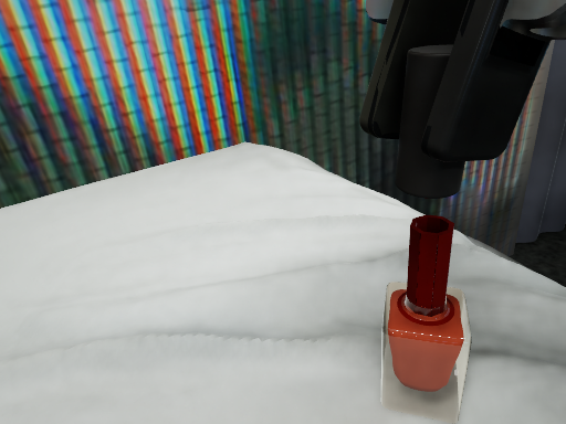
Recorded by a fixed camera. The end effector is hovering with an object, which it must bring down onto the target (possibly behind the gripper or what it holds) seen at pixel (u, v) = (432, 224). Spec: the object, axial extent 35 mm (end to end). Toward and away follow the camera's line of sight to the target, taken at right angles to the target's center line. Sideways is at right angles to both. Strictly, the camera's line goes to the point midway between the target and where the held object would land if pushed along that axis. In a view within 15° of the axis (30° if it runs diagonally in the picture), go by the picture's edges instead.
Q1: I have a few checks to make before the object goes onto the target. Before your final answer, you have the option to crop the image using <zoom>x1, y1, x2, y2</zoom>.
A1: <zoom>246, 10, 566, 330</zoom>
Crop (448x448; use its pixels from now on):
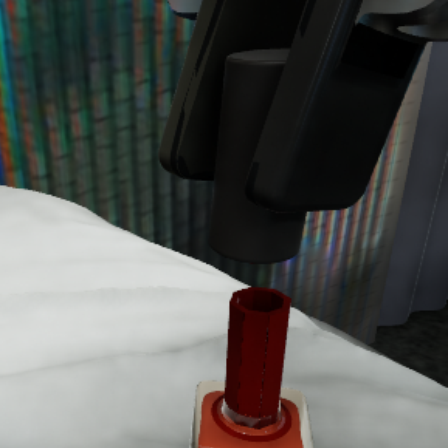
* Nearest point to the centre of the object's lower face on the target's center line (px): (265, 235)
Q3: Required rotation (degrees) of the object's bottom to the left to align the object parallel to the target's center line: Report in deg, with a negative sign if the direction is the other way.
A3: -3.5
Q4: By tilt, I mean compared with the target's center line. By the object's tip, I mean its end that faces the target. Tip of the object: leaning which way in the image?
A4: Left
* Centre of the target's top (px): (260, 300)
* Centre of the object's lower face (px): (252, 245)
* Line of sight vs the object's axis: 65.3°
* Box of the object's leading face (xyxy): [208, 227, 299, 264]
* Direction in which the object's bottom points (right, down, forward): [0.06, 0.87, 0.49]
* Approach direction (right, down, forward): [0.11, 0.88, 0.46]
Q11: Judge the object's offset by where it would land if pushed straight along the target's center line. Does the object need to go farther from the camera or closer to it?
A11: Farther from the camera, by 4.9 mm.
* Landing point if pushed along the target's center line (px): (247, 311)
